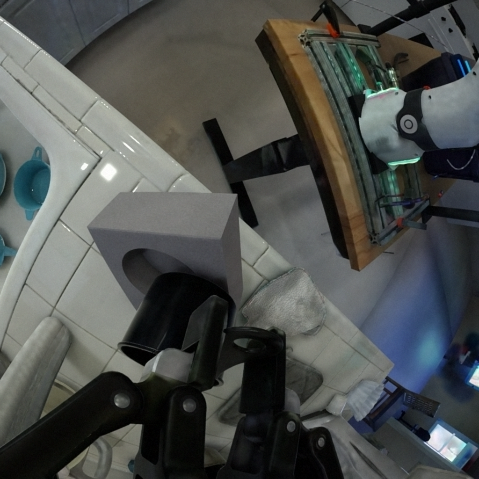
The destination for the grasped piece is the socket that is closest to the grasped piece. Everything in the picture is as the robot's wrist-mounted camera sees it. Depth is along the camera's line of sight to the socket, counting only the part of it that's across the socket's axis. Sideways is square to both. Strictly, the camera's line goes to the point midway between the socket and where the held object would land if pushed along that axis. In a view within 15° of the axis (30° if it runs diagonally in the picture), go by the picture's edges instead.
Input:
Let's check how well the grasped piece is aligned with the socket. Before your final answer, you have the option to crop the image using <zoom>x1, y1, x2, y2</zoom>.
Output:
<zoom>50, 150, 340, 440</zoom>
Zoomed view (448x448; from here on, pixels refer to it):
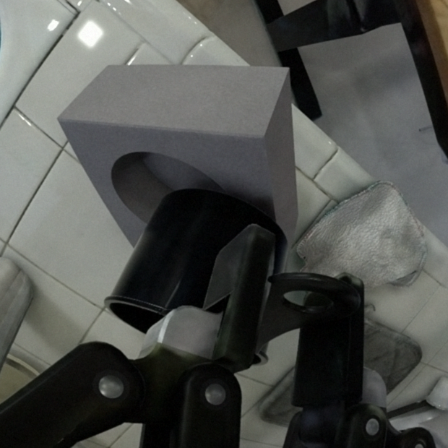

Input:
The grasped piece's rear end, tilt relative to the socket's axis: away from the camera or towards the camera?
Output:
away

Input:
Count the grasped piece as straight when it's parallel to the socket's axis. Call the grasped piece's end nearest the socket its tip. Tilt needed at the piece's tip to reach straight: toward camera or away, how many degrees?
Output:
Away, 2°
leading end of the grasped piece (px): (222, 229)
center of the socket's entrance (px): (172, 203)
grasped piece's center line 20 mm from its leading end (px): (210, 262)
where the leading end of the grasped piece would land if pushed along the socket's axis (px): (224, 223)
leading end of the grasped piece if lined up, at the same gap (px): (169, 208)
